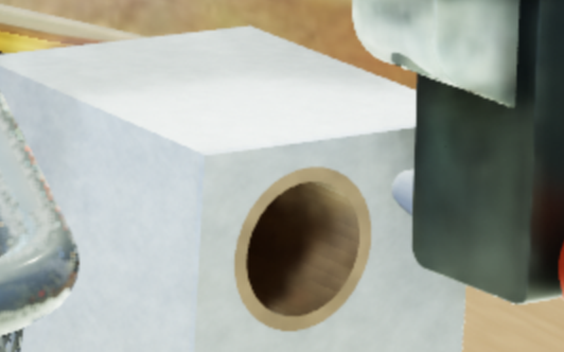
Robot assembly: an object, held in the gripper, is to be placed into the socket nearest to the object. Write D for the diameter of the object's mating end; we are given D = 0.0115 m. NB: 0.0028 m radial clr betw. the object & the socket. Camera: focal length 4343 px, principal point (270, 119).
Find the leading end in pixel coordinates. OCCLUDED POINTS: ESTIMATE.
(403, 187)

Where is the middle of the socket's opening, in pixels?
(303, 249)

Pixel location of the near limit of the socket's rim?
(253, 228)

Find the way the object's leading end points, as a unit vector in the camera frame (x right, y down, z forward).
[-0.58, -0.20, 0.79]

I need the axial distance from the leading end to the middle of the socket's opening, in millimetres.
5.0

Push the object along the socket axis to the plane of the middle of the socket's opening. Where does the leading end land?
(378, 176)

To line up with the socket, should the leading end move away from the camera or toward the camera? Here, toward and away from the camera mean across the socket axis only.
toward

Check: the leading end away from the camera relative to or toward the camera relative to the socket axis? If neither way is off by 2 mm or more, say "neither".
away

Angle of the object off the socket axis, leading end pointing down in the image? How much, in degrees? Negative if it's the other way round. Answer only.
2

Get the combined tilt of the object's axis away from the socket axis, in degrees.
2
